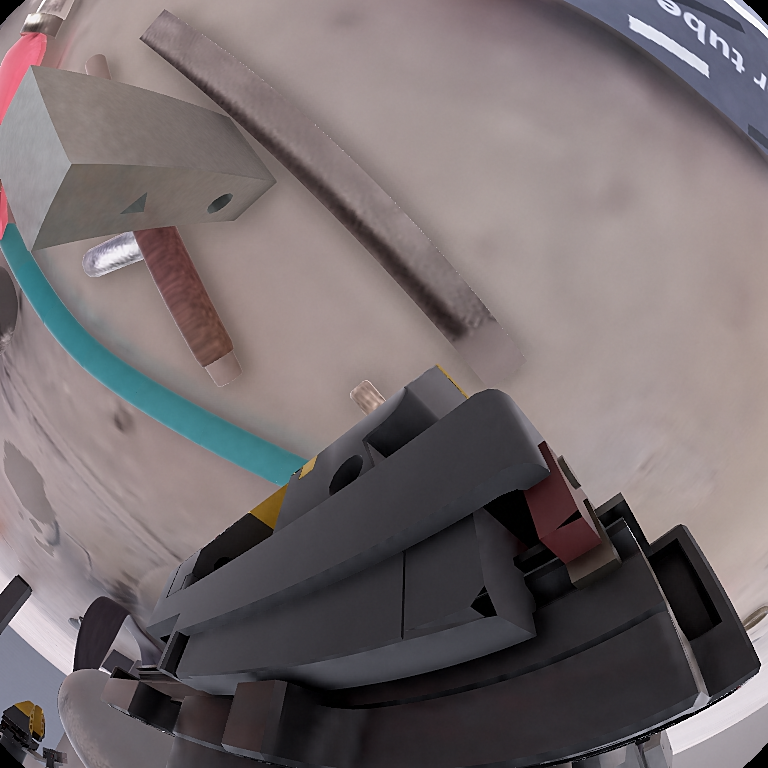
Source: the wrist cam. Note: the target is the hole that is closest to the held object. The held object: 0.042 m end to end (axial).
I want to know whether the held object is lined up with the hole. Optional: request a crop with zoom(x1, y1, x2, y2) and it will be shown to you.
zoom(110, 140, 430, 460)
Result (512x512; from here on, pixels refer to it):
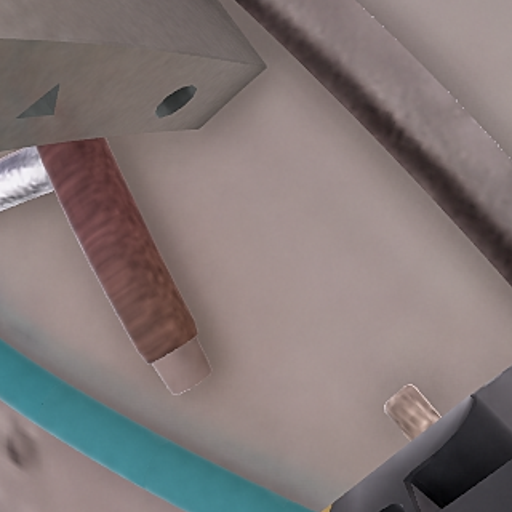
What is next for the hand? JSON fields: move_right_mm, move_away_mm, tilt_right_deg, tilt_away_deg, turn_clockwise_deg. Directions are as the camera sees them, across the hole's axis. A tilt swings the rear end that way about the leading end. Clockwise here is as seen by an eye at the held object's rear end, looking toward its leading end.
{"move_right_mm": -1.7, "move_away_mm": -1.9, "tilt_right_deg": -4, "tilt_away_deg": 14, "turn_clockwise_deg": 0}
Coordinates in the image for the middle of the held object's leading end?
(395, 393)
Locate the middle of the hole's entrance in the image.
(175, 101)
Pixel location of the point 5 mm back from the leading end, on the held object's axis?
(412, 412)
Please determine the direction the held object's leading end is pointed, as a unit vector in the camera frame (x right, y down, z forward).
[-0.65, -0.76, -0.04]
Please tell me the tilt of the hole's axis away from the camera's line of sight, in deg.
68
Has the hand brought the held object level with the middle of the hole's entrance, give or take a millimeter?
No
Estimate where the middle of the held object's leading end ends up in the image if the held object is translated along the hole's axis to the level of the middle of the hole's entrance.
(184, 99)
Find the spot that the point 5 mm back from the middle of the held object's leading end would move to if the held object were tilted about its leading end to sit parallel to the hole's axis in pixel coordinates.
(409, 413)
